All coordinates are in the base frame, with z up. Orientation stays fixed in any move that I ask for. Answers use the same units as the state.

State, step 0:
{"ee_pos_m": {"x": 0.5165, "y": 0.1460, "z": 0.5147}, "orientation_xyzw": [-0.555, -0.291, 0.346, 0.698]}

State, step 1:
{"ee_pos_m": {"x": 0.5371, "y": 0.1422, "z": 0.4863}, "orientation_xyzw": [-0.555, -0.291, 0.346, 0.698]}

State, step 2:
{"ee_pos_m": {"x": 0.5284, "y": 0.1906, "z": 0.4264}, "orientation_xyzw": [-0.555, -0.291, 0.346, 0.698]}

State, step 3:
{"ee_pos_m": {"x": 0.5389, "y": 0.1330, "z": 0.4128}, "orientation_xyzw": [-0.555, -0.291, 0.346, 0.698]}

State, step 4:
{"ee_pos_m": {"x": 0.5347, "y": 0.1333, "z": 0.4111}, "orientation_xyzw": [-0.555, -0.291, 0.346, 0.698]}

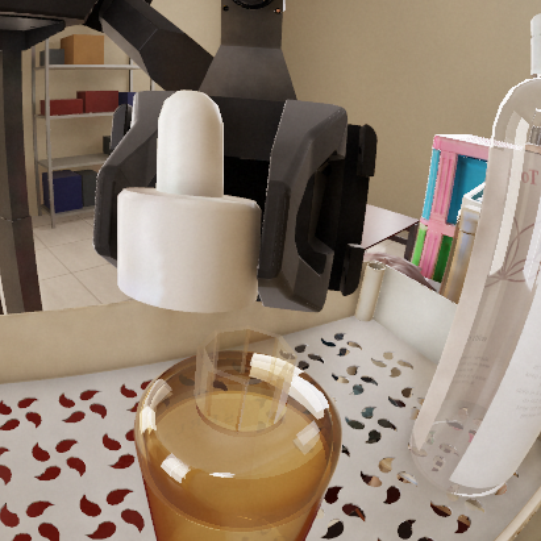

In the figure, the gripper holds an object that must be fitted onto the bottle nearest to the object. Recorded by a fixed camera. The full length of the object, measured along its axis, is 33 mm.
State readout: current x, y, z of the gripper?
{"x": 0.5347, "y": 0.1333, "z": 0.4111}
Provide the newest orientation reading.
[-0.555, -0.291, 0.346, 0.698]
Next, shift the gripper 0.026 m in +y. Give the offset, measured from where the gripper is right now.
{"x": 0.0000, "y": 0.0260, "z": 0.0000}
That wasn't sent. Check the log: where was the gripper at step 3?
{"x": 0.5389, "y": 0.1330, "z": 0.4128}
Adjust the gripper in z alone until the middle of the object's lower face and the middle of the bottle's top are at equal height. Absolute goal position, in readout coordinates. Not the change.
{"x": 0.5347, "y": 0.1333, "z": 0.3958}
